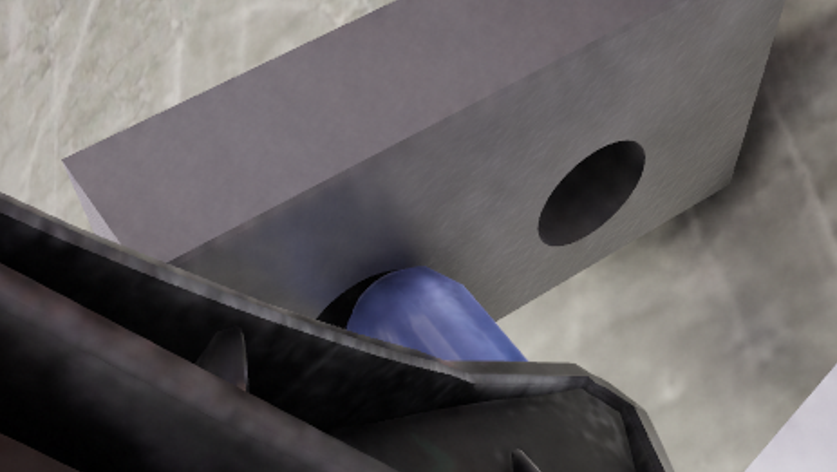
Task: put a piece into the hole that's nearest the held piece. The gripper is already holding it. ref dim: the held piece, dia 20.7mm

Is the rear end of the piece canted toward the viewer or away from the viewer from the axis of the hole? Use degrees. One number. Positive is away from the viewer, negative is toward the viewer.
5

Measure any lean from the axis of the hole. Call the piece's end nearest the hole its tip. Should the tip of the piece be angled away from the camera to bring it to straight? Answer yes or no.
yes

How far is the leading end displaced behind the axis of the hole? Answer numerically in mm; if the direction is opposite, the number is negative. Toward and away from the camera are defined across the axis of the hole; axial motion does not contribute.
-5

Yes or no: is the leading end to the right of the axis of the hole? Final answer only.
Yes

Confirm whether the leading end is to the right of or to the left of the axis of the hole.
Right
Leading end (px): [381, 295]
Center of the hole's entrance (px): [364, 324]
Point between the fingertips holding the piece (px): [493, 434]
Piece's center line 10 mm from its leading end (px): [421, 342]
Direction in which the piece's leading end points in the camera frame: [-0.62, -0.74, 0.28]
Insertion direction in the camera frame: [-0.59, -0.73, 0.36]
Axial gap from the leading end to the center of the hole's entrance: 1 mm
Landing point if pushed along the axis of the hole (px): [379, 292]
